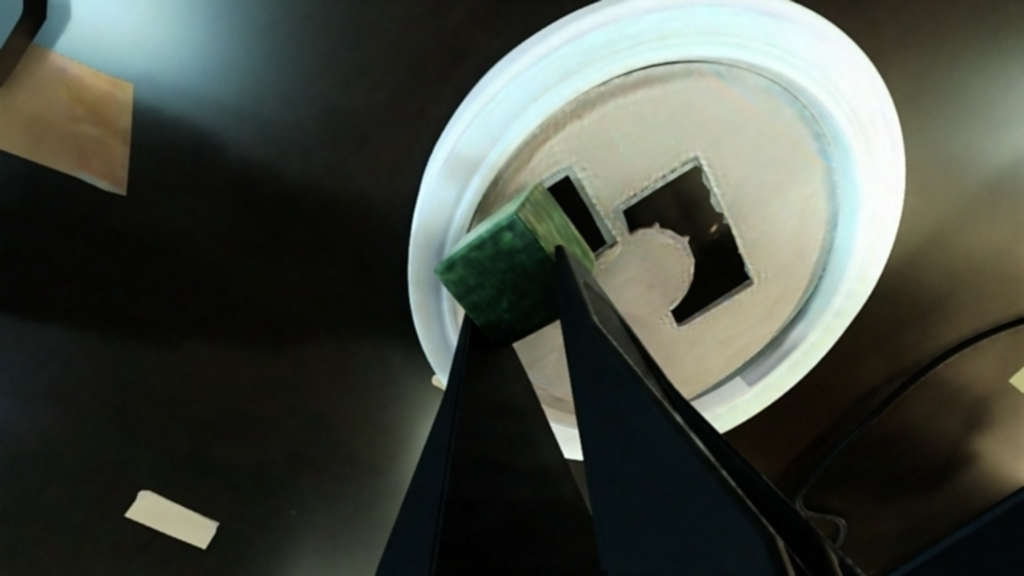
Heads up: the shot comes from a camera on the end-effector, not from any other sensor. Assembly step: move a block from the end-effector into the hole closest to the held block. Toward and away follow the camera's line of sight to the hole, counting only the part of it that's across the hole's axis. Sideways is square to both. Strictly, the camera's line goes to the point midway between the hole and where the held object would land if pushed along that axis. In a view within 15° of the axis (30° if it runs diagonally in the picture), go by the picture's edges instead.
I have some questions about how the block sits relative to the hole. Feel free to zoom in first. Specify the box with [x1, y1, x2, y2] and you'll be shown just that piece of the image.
[370, 40, 720, 390]
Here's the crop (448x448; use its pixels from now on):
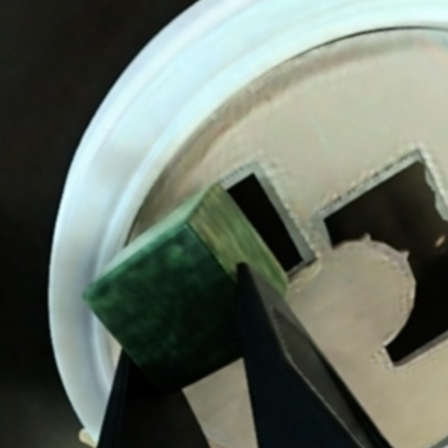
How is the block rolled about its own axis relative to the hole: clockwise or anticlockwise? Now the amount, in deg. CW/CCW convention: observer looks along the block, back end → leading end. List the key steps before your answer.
Across its leading end, its midline runs from [169, 213] to [241, 308]
Matched to the hole, that would run from [172, 211] to [238, 310]
So it's rolled about 4° anticlockwise
Answer: Anticlockwise, 4°
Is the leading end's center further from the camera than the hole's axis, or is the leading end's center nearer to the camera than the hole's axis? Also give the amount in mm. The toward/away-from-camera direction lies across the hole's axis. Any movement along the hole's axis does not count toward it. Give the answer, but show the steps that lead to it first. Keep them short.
Leading end at [206, 262], hole at [231, 251]
Gap along the axis ≈ 14.2 mm
Pushed straight in, it lands at [197, 242]
Its miss has a component of 24.4 px nearer to the camera
Scale that way ≈ 3.45 px/mm
Offset = 24.4 / 3.45 = 7.1 mm
Answer: Nearer, 7.1 mm
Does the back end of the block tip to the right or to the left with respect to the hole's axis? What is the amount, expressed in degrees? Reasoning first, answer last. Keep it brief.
Leading end at [206, 262]
20 mm back along its center line: [186, 297]
If it were straight, that would be at [222, 298]
The difference has a component of 31.8 px to the left
At about 4.73 px/mm, that's 31.8 / 4.73 = 6.7 mm
Its back end leans asin(6.7 / 20) = 20° that way, so its leading end points to the right
Answer: Left, 20°
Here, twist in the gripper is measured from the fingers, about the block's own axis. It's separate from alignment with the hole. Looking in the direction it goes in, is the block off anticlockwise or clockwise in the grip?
clockwise
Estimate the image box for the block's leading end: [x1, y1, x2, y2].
[124, 177, 292, 335]
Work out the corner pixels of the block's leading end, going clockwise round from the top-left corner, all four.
[124, 246], [218, 177], [292, 279], [195, 335]
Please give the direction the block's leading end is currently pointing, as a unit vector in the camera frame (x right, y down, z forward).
[0.25, -0.46, 0.85]
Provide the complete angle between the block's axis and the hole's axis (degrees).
22°
